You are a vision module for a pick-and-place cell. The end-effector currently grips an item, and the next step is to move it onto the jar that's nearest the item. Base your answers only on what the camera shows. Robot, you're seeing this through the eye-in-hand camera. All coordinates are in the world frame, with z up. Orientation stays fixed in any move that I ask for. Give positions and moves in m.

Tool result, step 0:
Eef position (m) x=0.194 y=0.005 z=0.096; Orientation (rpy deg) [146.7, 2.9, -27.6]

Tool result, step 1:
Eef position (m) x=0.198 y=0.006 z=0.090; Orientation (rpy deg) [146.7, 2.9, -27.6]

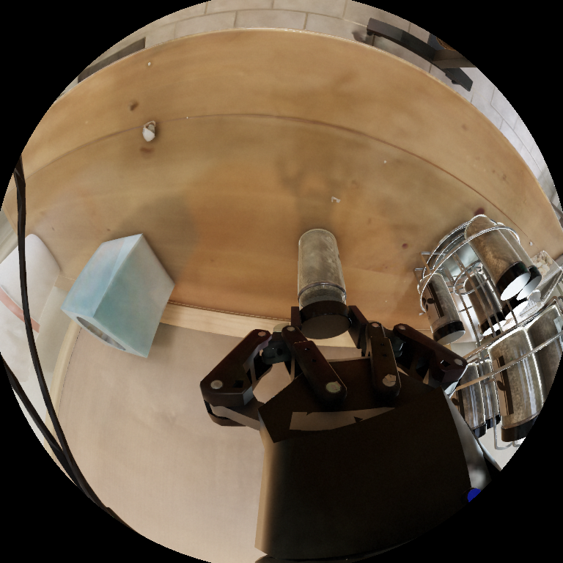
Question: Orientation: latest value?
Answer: [146.7, 2.9, -27.6]
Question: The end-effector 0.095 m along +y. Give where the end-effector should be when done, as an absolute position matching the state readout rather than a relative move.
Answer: x=0.198 y=0.101 z=0.090
